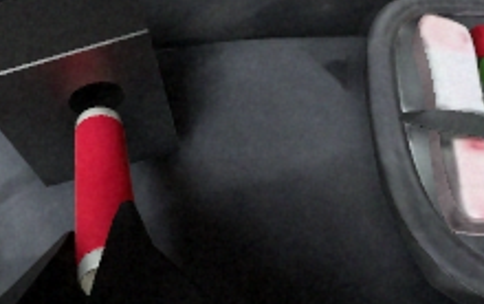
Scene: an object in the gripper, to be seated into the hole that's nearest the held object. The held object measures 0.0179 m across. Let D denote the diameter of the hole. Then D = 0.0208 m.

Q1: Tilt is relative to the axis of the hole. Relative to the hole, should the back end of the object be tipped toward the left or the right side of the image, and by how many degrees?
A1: Toward the right side, 4 degrees
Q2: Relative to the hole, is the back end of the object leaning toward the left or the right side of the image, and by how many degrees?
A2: Toward the left side, 4 degrees
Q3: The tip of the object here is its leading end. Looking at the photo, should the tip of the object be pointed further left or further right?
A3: It should be pointed further left.
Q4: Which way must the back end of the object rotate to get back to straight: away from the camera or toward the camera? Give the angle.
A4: Away from the camera, 17°
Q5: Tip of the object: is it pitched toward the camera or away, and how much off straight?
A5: Away, 17°
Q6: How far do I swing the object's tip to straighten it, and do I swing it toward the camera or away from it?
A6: 17°, toward the camera
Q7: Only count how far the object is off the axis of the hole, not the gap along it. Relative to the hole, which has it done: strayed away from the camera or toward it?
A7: away
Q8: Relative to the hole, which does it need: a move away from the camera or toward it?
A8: toward
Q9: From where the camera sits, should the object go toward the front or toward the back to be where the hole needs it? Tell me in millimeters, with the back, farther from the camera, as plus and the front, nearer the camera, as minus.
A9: -8.3 mm
